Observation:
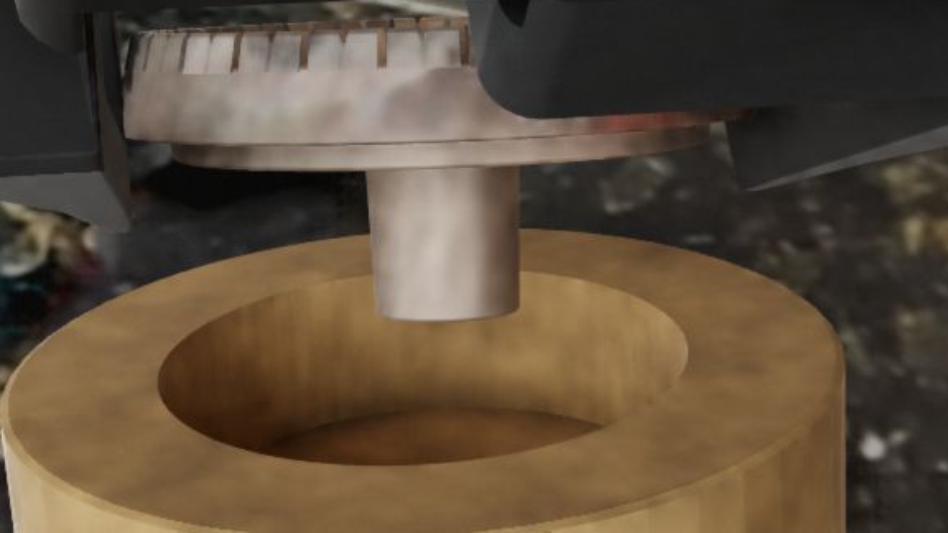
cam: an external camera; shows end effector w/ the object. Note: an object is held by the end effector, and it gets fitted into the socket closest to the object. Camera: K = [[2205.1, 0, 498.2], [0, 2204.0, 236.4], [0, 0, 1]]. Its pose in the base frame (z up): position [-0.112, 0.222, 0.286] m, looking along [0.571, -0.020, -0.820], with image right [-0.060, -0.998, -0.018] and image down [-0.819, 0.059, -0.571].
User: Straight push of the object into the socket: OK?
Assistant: No. Swing the object's tail end 12° toward the viewer, pivoting on its leading end. Move the object 4 mm to the left and 11 mm away from the viewer. Then slide it straight in.
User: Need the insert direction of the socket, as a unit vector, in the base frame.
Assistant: [-0.60, 0.00, -0.80]
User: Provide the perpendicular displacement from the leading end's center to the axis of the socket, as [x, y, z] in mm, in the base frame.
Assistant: [9.0, 3.9, -6.7]
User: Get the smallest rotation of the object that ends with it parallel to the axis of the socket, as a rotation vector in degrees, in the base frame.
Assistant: [-1, -12, 1]
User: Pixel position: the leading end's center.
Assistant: [448, 312]
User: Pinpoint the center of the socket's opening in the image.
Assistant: [423, 356]
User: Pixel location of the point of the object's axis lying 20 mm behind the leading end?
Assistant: [442, 161]
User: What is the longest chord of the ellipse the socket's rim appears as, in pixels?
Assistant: 531
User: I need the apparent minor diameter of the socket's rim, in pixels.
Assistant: 194
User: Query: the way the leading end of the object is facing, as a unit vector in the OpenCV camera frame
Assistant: [0.04, 0.99, 0.11]
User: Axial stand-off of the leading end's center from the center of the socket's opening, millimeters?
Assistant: 10 mm
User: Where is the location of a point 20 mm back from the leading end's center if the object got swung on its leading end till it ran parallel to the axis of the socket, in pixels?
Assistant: [439, 167]
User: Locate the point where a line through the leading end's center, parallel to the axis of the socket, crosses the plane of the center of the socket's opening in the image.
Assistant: [452, 384]
